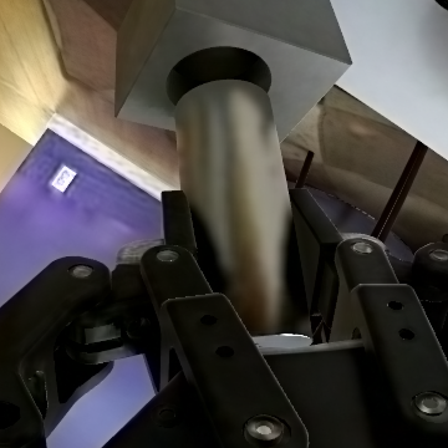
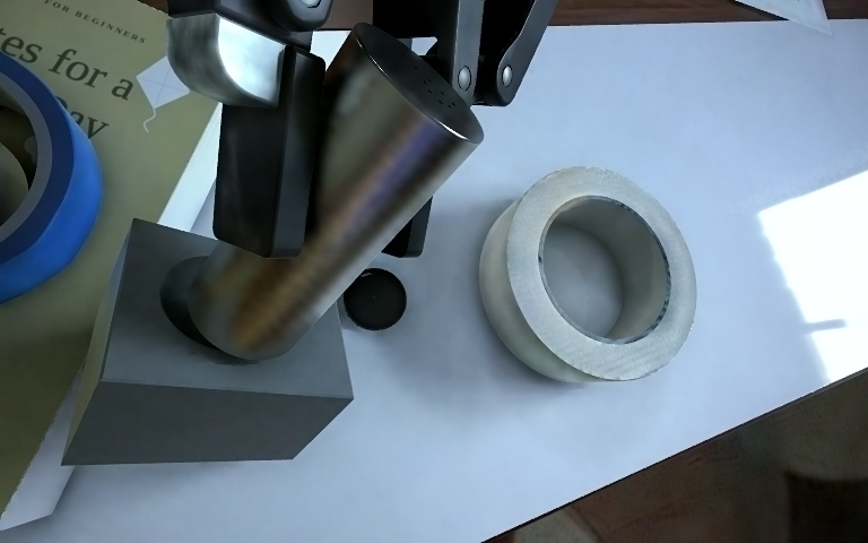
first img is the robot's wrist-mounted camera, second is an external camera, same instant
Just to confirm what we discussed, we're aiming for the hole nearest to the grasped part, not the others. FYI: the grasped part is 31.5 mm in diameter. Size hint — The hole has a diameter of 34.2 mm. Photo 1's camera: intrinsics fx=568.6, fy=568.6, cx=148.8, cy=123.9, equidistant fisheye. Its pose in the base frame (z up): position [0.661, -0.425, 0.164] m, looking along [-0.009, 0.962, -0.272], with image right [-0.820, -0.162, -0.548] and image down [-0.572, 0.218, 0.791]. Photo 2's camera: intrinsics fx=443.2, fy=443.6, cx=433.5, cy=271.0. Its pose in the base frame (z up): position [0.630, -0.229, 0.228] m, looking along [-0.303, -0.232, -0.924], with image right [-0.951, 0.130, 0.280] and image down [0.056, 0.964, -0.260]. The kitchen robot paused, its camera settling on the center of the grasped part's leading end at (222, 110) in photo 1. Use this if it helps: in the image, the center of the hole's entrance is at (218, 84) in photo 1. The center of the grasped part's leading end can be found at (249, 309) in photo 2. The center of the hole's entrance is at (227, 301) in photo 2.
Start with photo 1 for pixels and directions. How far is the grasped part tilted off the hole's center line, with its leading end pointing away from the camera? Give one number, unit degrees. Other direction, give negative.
-3

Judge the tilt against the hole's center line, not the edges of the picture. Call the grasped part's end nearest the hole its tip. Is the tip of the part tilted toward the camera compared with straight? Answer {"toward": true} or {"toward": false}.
{"toward": true}

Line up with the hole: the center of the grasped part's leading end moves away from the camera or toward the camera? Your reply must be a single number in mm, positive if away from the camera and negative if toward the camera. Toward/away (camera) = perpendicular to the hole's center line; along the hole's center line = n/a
-7

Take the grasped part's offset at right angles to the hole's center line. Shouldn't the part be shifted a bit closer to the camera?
Yes

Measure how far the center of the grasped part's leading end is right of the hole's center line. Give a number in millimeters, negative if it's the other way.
0

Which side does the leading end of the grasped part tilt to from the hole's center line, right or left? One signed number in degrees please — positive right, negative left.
-1

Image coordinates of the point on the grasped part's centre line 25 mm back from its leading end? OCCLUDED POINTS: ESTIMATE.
(232, 177)

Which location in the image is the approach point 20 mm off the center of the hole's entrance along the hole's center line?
(225, 134)

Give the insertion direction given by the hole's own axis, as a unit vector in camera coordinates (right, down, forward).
[-0.02, -0.78, 0.62]

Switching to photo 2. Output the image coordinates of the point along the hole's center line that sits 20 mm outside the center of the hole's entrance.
(256, 254)

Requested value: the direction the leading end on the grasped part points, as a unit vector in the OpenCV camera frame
[-0.64, 0.60, 0.48]

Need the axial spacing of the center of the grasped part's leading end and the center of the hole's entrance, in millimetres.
5 mm

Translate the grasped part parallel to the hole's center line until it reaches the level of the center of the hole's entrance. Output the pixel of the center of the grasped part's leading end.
(242, 320)

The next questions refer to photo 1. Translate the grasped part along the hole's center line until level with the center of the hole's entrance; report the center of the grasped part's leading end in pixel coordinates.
(221, 99)

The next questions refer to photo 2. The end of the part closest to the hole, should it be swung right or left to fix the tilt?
It should be swung right.

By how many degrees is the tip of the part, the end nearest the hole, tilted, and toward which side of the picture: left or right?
3° to the left
